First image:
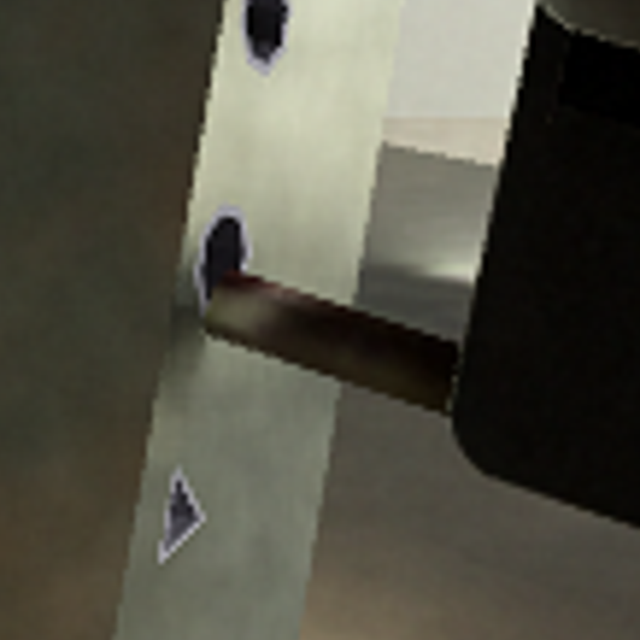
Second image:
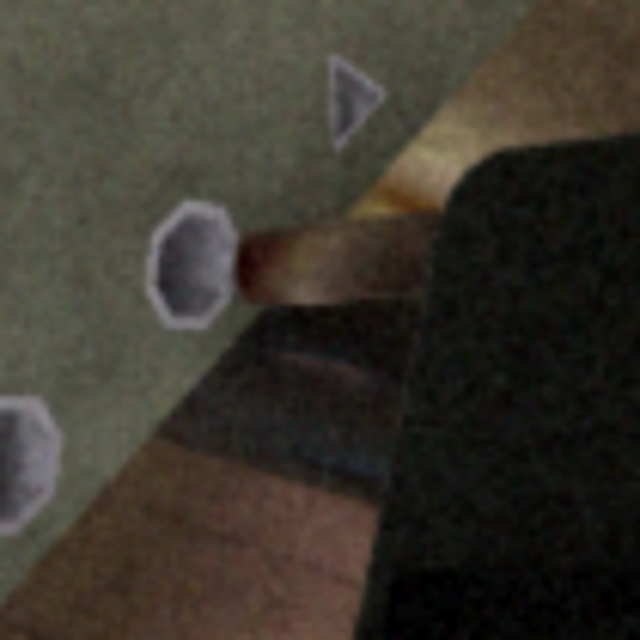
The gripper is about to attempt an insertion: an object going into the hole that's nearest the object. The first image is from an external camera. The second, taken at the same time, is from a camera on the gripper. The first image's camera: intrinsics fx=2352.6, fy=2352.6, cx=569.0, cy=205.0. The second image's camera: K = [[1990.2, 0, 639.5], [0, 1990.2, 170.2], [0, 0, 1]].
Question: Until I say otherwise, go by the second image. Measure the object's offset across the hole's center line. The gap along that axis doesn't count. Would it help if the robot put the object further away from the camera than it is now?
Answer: No
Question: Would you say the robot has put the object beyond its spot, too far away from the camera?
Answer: Yes
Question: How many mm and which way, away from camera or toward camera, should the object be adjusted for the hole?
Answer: 3.4 mm toward the camera.
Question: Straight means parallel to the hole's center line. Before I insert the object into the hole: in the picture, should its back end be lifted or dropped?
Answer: Dropped
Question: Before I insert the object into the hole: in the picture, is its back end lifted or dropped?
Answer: Lifted
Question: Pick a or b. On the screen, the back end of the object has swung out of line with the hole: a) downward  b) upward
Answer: b
